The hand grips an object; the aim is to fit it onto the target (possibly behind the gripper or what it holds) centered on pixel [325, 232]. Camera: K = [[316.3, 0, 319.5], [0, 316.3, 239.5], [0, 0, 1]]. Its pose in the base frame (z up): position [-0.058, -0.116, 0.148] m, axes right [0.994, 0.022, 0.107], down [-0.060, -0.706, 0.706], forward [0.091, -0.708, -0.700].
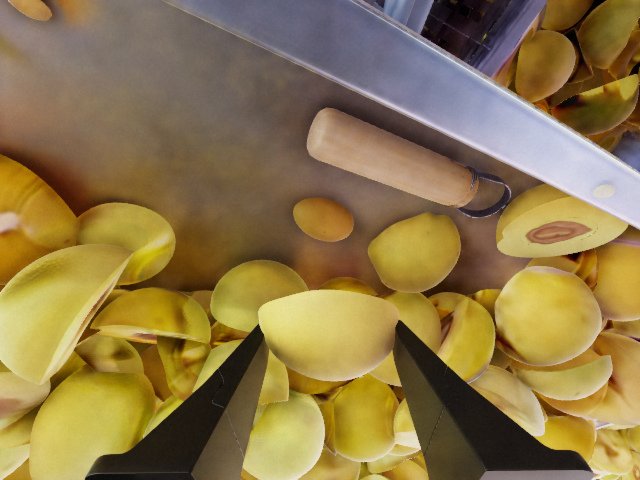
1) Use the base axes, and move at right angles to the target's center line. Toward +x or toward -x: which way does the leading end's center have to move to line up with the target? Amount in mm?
+x, 4 mm
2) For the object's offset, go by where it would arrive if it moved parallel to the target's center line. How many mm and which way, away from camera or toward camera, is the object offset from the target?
4 mm away from the camera.
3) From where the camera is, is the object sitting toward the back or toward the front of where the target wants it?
back
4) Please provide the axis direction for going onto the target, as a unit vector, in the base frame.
[0.00, 0.00, -1.00]
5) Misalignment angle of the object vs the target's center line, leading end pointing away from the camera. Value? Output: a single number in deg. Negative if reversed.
-12
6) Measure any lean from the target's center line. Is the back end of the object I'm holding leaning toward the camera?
No.
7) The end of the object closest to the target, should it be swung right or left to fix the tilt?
It should be swung left.
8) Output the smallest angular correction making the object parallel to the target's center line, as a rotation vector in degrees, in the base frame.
[-13, 4, 0]
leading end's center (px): [330, 315]
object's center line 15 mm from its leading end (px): [331, 346]
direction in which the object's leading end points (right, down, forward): [-0.04, -0.85, 0.53]
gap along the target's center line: 53 mm
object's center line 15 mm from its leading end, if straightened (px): [334, 344]
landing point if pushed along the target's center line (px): [318, 238]
